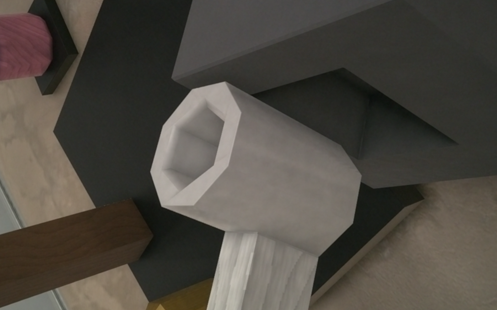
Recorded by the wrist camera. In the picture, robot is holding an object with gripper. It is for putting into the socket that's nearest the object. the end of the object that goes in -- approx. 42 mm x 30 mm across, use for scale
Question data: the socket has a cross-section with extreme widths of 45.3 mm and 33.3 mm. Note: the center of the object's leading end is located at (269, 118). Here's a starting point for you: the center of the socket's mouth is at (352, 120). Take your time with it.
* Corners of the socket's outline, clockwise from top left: (245, 96), (343, 67), (460, 144), (358, 160)
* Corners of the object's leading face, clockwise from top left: (188, 89), (228, 79), (346, 145), (303, 149)
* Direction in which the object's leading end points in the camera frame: [0.24, -0.93, 0.27]
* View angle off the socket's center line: 66°
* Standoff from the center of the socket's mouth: 5 mm
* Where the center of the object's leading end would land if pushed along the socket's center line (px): (273, 100)
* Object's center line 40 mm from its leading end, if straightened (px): (236, 272)
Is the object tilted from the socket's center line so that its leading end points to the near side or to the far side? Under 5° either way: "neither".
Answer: neither
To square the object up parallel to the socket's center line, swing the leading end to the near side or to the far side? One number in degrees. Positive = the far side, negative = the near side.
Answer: 3
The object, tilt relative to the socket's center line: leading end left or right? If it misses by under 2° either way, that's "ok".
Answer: ok
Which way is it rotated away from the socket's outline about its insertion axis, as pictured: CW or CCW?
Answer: CW
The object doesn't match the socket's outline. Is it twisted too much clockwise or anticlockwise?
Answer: clockwise
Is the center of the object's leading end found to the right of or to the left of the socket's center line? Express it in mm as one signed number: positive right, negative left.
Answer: -21
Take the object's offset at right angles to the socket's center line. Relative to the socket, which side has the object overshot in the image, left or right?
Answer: Left
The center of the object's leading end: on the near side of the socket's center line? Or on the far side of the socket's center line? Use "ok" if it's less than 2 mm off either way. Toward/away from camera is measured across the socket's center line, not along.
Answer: Near side
